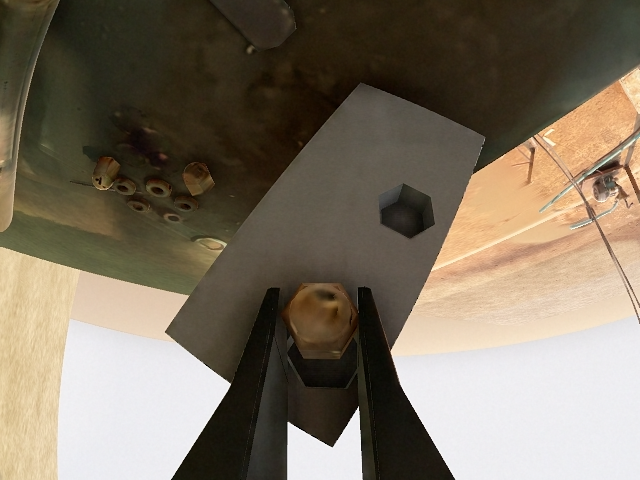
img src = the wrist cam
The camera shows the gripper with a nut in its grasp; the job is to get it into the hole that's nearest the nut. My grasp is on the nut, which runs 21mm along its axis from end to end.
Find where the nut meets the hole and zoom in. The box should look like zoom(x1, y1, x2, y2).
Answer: zoom(240, 230, 410, 400)
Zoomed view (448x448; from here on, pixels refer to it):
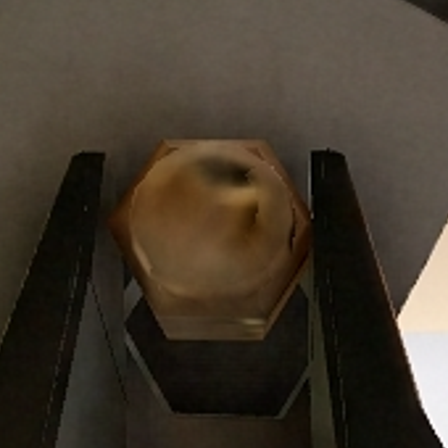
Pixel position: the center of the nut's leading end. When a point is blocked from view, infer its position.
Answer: [217, 264]
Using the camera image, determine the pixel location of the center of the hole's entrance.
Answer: [224, 319]
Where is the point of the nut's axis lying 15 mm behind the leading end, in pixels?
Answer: [211, 224]
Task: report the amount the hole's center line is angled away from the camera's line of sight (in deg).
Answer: 6
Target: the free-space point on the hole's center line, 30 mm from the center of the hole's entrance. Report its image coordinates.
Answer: [222, 280]
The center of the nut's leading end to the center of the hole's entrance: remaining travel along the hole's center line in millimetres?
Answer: Can't tell exactly when looking along the axis: about 0 to 8 mm. A side view would settle it.
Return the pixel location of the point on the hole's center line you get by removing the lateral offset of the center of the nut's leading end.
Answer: [224, 312]
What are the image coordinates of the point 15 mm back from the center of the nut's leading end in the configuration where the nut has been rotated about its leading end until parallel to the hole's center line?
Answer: [214, 236]
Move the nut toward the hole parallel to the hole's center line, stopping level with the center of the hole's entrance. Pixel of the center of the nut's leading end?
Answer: [218, 273]
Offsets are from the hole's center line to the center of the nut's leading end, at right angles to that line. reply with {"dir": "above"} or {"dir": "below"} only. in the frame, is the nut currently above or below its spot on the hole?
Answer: {"dir": "above"}
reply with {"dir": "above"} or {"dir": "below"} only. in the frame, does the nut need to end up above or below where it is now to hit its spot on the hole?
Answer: {"dir": "below"}
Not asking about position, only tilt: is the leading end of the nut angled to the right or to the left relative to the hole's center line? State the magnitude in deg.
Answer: 1° right
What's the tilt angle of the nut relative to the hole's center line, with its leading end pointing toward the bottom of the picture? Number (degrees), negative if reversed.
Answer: 4
